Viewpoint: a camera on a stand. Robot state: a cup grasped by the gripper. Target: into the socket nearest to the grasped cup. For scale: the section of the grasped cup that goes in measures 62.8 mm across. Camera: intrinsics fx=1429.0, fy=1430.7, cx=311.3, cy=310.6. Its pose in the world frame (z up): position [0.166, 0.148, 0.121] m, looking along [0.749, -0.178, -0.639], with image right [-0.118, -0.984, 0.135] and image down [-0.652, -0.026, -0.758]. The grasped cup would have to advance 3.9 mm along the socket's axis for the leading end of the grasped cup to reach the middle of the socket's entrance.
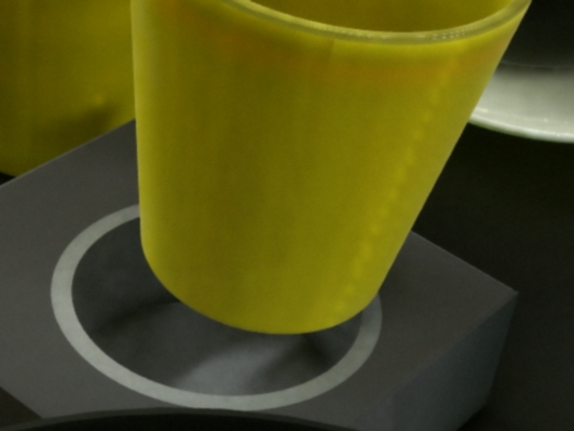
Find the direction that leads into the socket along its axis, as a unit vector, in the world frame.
[0.00, 0.00, -1.00]
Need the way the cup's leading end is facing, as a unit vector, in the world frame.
[0.06, 0.05, -1.00]
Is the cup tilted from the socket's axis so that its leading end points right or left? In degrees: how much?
3 degrees left
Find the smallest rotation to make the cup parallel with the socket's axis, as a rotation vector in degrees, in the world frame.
[-3, 3, 0]
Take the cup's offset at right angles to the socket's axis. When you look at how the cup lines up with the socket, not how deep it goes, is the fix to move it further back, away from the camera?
No
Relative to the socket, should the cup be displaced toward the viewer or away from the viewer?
Toward the viewer
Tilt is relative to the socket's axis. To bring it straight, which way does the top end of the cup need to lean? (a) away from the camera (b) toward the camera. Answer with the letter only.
a
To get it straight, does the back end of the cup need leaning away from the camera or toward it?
Away from the camera
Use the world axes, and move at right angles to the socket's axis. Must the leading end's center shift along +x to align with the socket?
No
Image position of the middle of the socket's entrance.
[218, 294]
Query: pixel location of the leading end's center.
[262, 251]
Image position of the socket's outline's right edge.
[362, 313]
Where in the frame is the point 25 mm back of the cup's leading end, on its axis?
[282, 163]
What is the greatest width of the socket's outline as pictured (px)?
292
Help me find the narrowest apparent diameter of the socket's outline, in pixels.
186
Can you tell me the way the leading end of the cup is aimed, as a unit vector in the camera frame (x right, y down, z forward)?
[-0.19, 0.72, 0.67]
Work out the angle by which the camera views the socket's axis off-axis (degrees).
50
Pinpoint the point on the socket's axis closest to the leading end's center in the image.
[220, 280]
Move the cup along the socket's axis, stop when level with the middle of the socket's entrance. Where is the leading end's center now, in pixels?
[260, 265]
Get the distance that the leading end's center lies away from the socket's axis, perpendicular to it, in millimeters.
15.0
